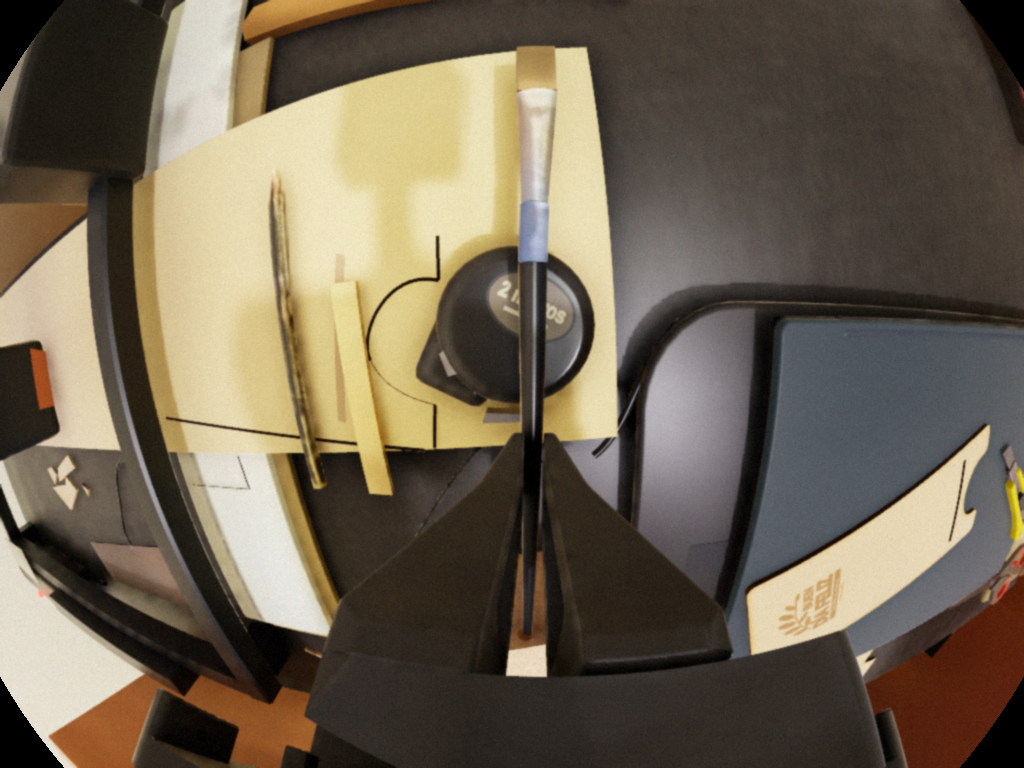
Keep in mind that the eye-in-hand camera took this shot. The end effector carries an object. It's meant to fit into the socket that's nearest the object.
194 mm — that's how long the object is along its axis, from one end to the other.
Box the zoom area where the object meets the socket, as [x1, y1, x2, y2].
[460, 570, 560, 670]
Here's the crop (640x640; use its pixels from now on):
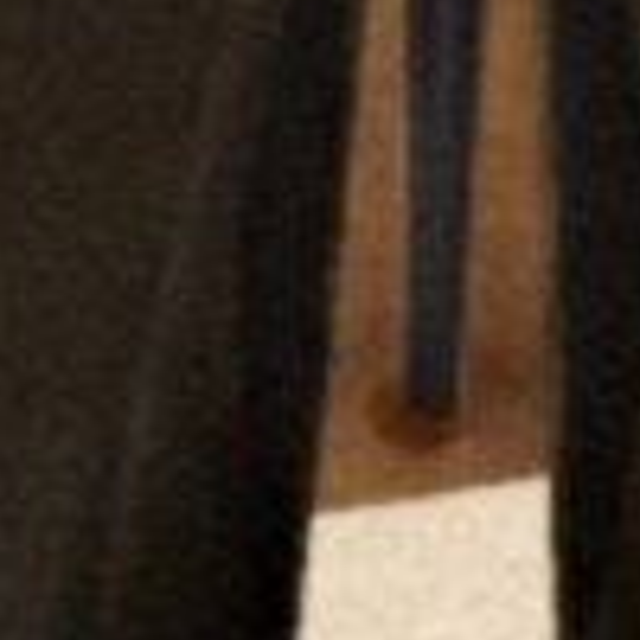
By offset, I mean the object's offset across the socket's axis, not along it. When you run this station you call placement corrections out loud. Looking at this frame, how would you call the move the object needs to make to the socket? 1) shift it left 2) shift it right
1
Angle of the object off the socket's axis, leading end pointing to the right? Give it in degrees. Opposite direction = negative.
0
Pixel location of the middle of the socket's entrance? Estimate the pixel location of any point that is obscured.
(420, 412)
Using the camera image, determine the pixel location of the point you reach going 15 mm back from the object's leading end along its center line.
(440, 223)
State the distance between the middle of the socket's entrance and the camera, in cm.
16.1 cm
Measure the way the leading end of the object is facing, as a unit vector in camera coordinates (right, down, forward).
[-0.01, 0.98, 0.21]
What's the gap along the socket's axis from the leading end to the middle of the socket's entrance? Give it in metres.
0.001 m
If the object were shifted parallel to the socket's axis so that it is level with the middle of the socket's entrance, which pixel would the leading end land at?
(431, 413)
